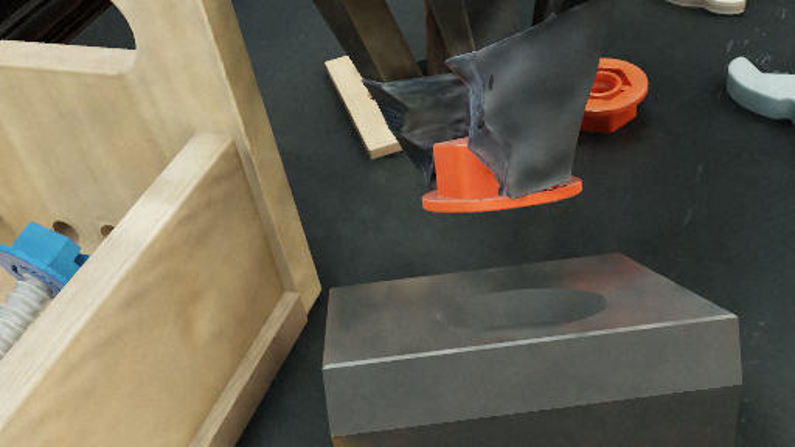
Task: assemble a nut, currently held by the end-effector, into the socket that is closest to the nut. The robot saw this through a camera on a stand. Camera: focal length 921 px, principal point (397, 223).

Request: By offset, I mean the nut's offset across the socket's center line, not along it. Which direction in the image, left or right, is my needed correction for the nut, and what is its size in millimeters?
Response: Right, 2.0 mm
